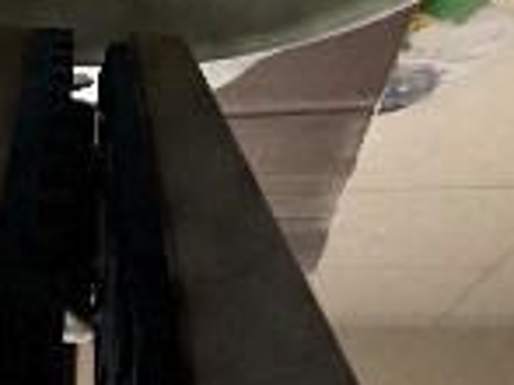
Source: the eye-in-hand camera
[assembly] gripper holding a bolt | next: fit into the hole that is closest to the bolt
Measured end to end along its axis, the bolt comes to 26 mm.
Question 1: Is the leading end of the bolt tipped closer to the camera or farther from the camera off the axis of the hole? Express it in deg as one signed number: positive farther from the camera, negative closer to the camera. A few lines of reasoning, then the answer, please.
If it were straight, the bolt would be seen about 62° from end-on
It's seen about 64° from end-on
Its tail end leans 64 - 62 = 2° farther from the camera, so its leading end points closer to the camera
Final answer: -2
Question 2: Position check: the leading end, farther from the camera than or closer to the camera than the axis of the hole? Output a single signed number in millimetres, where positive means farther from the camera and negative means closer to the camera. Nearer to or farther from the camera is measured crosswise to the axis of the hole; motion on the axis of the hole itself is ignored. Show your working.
Leading end at x=78, y=102, hole at x=75, y=81
Gap along the axis ≈ 4.7 mm
Pushed straight in, it lands at x=79, y=69
Its miss has a component of 12.0 px closer to the camera
Scale that way ≈ 4.08 px/mm
Offset = 12.0 / 4.08 = 2.9 mm
Final answer: -2.9
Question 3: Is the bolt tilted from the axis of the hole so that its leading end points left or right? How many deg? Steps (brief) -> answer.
Leading end at x=78, y=102
20 mm back along its center line: x=72, y=275
If it were straight, that would be at x=74, y=273
The difference has a component of 2.0 px left
At about 9.62 px/mm, that's 2.0 / 9.62 = 0.2 mm
Its tail end leans asin(0.2 / 20) = 1° that way, so its leading end points right
Final answer: Right, 1 degree
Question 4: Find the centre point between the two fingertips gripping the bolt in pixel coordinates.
x=78, y=136
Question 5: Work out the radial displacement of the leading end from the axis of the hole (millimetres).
3.0 mm
